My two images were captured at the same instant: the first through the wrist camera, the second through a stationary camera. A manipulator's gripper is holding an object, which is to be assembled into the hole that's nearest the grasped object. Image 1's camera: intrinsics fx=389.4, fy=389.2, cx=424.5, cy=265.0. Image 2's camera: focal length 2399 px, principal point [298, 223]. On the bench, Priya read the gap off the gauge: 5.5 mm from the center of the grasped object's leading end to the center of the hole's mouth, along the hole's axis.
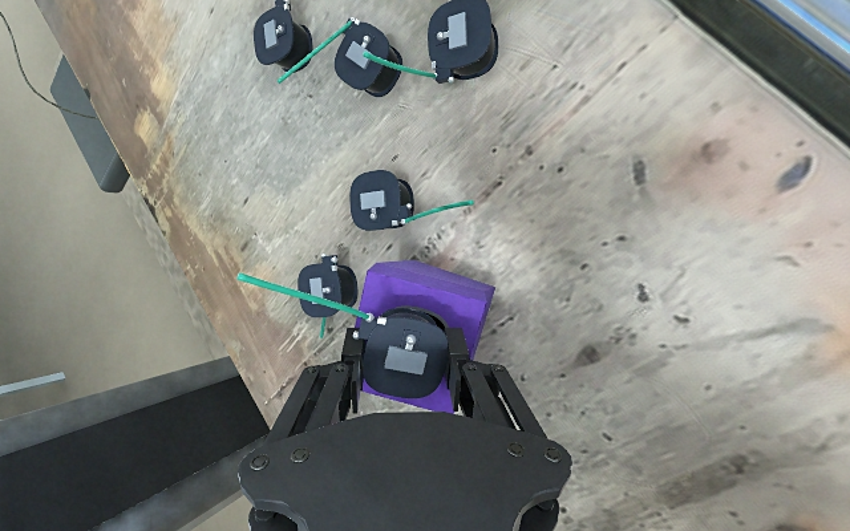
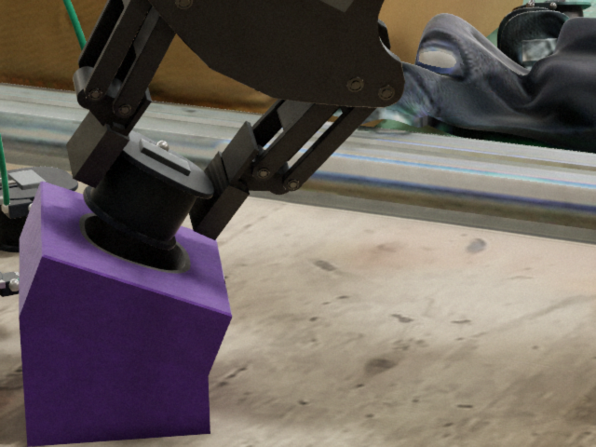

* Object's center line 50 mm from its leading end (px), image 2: [209, 78]
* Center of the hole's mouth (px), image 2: [135, 242]
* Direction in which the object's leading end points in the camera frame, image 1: [-0.08, -0.19, 0.98]
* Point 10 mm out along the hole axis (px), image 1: [410, 350]
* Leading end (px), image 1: [404, 340]
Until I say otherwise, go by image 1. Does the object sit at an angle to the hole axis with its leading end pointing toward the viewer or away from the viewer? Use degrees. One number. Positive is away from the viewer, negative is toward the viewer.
+4
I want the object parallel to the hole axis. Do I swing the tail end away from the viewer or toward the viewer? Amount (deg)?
Away, 4°
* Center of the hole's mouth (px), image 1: [413, 341]
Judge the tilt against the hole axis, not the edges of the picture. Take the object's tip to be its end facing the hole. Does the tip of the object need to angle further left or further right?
Further right
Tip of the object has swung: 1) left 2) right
1
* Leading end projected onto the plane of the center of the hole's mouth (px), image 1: [406, 335]
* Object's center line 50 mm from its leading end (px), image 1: [408, 394]
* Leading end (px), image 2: [128, 220]
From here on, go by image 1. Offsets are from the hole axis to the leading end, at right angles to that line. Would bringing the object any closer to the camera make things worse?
Yes
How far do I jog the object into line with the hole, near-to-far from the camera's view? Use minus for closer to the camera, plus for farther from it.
+1.8 mm
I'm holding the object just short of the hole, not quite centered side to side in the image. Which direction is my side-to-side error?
Leftward.
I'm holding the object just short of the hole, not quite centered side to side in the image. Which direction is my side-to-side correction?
Rightward.
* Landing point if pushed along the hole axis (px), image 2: [121, 236]
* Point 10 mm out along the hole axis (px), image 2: [146, 213]
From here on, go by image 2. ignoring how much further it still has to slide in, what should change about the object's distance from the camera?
make it closer
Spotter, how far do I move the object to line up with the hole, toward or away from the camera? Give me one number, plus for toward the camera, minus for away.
+1.4 mm
